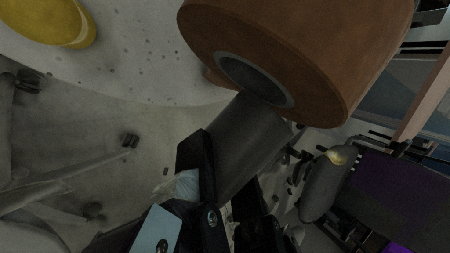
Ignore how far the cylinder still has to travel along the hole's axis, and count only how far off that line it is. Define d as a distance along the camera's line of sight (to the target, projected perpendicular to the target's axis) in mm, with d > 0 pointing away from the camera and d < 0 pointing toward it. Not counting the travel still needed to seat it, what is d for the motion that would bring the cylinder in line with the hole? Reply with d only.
-11
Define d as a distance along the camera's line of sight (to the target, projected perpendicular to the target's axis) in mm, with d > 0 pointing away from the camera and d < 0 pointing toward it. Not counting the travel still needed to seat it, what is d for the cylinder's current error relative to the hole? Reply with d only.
11
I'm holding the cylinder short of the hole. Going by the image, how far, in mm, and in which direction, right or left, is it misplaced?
17 mm, right
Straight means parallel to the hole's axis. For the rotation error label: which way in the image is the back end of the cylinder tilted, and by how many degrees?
Left, 10°
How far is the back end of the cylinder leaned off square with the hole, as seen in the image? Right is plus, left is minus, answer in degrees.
-10°
